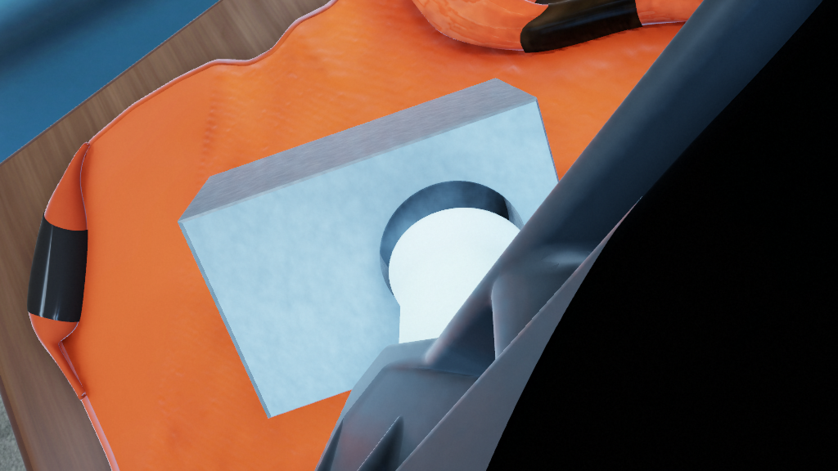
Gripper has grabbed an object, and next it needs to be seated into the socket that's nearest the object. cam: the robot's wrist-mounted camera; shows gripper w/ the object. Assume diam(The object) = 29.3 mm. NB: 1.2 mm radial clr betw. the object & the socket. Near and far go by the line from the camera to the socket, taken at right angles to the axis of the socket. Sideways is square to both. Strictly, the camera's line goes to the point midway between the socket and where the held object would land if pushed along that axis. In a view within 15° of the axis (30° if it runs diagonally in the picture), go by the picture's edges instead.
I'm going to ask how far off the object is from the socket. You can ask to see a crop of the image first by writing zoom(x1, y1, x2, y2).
zoom(350, 150, 650, 450)
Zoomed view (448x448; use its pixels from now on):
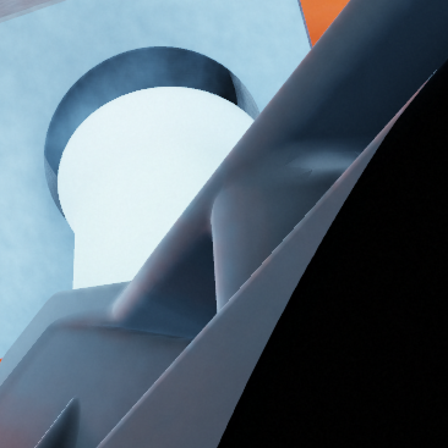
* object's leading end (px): (166, 178)
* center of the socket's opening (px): (156, 155)
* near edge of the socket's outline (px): (109, 57)
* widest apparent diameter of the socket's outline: 224 px
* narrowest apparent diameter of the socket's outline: 208 px
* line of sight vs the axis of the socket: 21°
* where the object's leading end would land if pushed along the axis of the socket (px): (157, 159)
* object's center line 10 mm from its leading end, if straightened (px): (179, 205)
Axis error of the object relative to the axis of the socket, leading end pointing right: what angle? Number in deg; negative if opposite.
+11
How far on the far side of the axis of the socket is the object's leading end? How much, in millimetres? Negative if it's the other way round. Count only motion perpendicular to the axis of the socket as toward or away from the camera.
+0.7
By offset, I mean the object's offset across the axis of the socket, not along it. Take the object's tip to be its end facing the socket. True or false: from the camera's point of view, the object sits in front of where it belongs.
False
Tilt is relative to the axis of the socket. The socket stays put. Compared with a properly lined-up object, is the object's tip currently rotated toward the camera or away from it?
The tip is rotated 10° toward the camera.
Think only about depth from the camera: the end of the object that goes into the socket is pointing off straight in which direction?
Toward the camera
